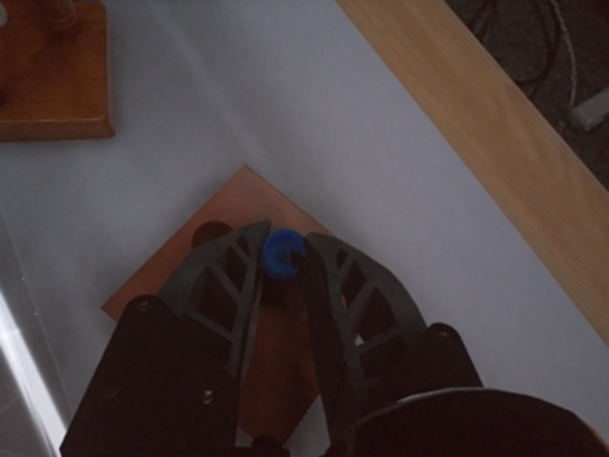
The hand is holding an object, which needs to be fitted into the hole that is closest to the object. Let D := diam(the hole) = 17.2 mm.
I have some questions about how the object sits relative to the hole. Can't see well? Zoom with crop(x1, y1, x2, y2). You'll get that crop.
crop(230, 210, 360, 340)
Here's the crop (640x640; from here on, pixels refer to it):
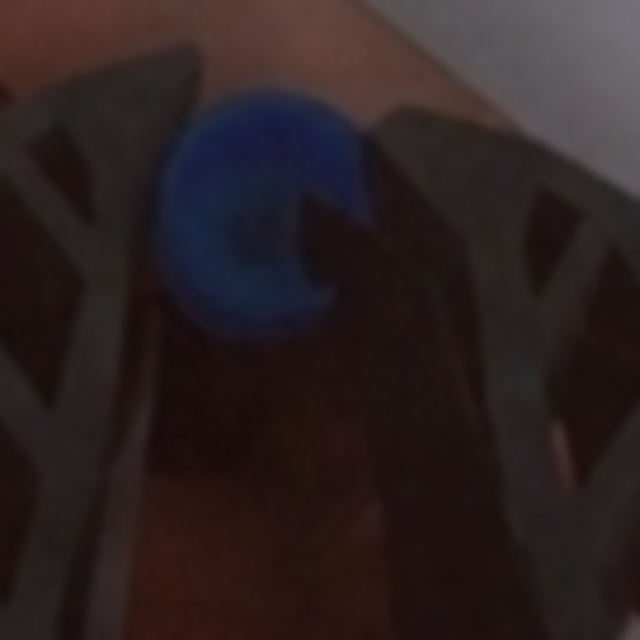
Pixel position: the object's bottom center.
(241, 271)
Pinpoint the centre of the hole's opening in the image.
(182, 365)
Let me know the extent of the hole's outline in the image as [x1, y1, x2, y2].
[71, 259, 290, 476]
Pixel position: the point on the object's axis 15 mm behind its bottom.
(267, 219)
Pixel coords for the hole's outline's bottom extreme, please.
(178, 477)
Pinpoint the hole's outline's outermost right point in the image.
(291, 369)
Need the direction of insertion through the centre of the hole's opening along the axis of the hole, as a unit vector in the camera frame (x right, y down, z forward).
[-0.18, 0.32, 0.93]
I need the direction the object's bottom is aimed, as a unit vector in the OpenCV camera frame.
[-0.19, 0.33, 0.92]
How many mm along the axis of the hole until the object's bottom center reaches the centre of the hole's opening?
Can't tell exactly when looking along the axis: about 0 to 6 mm. A side view would settle it.
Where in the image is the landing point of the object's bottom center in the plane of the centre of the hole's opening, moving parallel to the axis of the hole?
(237, 277)
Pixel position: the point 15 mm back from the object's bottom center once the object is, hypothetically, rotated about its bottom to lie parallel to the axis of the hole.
(266, 221)
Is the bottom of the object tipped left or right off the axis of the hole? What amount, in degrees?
0°
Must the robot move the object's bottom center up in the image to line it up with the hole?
no
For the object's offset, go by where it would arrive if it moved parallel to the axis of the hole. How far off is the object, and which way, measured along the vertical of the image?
7 mm toward the top
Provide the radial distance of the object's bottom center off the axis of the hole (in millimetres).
8 mm
